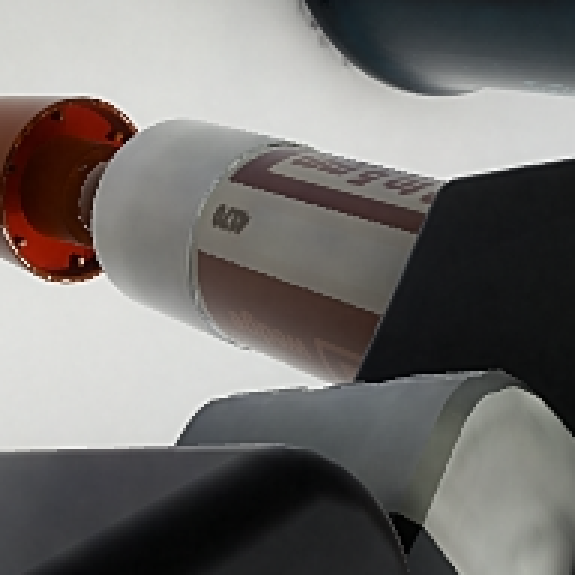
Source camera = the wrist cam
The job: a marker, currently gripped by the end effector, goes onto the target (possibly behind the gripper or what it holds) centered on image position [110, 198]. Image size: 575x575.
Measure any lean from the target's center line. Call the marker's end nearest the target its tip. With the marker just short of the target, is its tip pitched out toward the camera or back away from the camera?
Back away from the camera
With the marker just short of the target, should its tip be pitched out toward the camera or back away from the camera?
Out toward the camera
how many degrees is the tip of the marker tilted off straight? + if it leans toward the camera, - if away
-7°
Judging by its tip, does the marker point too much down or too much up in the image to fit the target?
up
